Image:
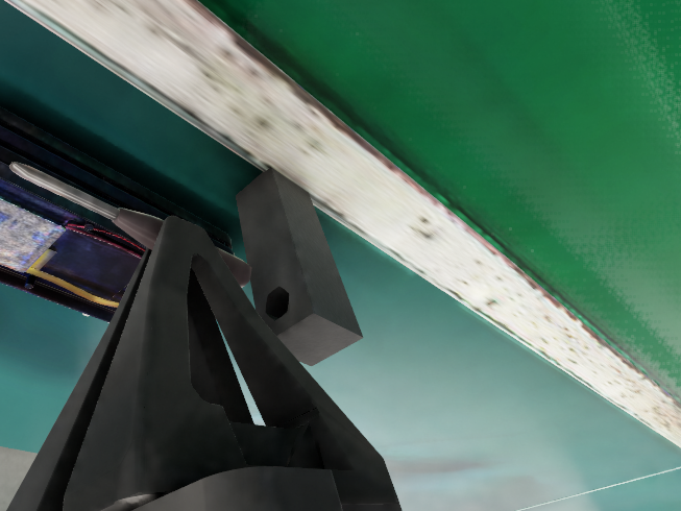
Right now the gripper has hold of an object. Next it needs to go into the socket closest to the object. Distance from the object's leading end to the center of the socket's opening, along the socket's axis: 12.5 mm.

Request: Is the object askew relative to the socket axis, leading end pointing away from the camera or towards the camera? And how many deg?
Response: towards, 1 deg
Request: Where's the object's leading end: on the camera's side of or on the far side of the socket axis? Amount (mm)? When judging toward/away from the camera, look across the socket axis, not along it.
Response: far side, 6.4 mm
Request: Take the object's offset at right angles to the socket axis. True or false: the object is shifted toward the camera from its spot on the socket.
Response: False
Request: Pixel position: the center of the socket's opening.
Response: (277, 303)
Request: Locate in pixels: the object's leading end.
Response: (245, 276)
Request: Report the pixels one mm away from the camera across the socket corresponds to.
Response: 2.1
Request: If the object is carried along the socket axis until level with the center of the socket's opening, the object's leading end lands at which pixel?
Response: (269, 288)
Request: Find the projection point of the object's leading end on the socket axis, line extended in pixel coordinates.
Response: (251, 290)
